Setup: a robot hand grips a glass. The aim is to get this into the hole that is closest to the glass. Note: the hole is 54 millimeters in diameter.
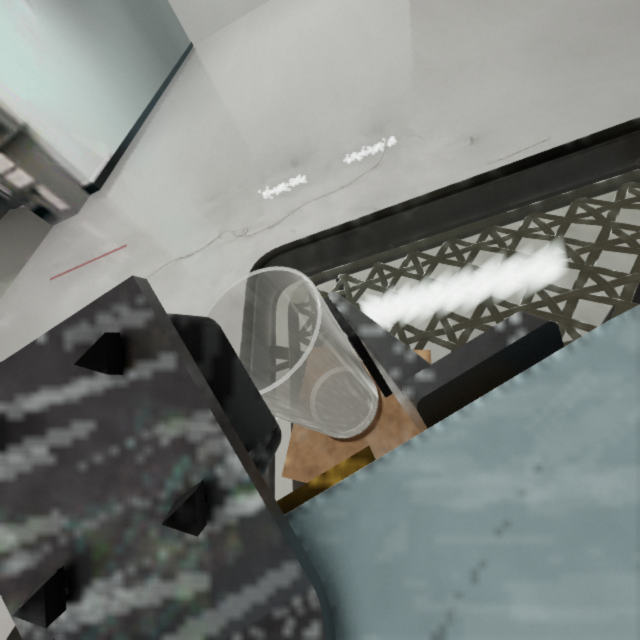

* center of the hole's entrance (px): [346, 403]
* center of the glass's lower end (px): [343, 400]
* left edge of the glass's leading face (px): [310, 404]
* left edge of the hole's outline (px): [313, 407]
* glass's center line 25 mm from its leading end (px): [332, 391]
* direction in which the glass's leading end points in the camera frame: [0.36, 0.47, 0.80]
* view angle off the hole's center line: 22 degrees
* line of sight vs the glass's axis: 22 degrees
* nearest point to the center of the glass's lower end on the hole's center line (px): [343, 400]
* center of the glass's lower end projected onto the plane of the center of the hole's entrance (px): [346, 403]
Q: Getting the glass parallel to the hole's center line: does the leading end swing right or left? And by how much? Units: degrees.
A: 1 degree left
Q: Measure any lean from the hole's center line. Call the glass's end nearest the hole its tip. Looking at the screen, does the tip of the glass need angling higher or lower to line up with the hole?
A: Lower
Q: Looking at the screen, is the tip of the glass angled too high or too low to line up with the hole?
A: Too high
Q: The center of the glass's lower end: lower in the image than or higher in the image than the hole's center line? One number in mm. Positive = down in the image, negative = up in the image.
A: 0
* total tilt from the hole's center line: 2 degrees
